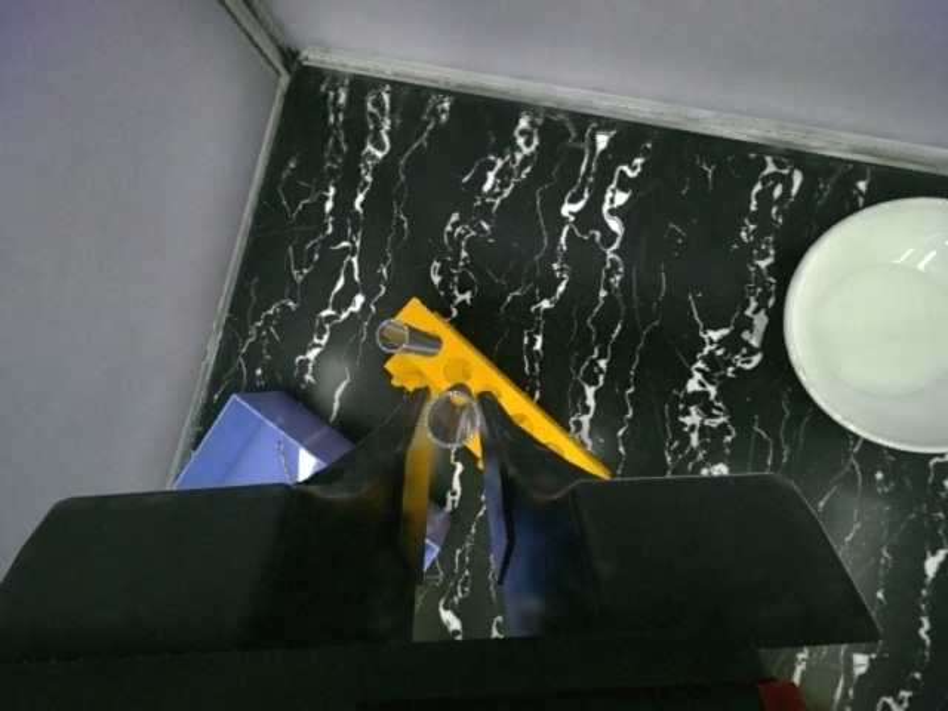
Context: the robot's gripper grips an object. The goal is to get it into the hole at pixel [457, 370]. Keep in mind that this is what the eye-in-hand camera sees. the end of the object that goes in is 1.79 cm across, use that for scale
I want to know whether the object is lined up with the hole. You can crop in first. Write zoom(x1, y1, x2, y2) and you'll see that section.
zoom(390, 290, 540, 440)
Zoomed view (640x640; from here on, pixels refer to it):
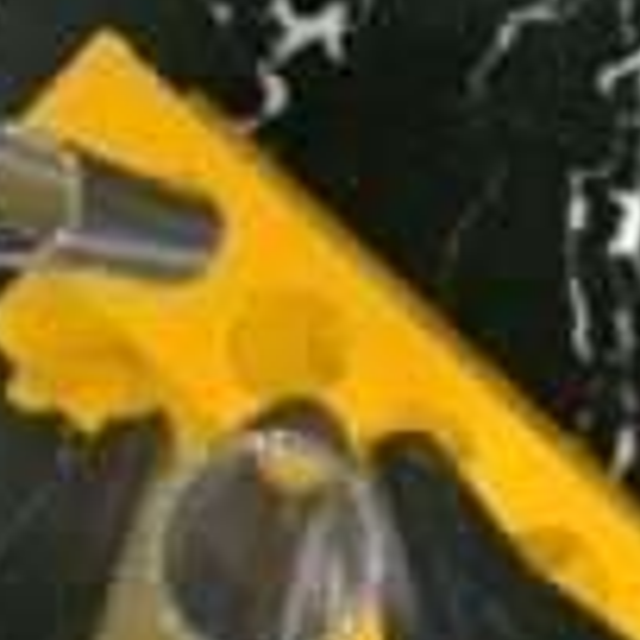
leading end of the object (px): (298,444)
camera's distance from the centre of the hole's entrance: 30.6 cm
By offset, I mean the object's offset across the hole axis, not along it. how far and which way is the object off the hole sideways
2.0 mm right
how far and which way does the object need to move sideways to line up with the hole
2.0 mm left
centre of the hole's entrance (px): (289,345)
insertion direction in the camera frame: [0.11, 0.05, 0.99]
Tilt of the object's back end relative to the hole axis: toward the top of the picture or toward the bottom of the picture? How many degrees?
0°
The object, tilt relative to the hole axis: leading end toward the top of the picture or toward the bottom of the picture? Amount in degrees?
0°
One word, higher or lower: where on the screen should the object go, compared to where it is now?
higher
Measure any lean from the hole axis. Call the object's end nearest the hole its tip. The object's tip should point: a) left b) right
b
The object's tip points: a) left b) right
a
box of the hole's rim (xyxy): [230, 285, 348, 405]
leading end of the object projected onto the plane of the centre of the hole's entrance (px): (300,443)
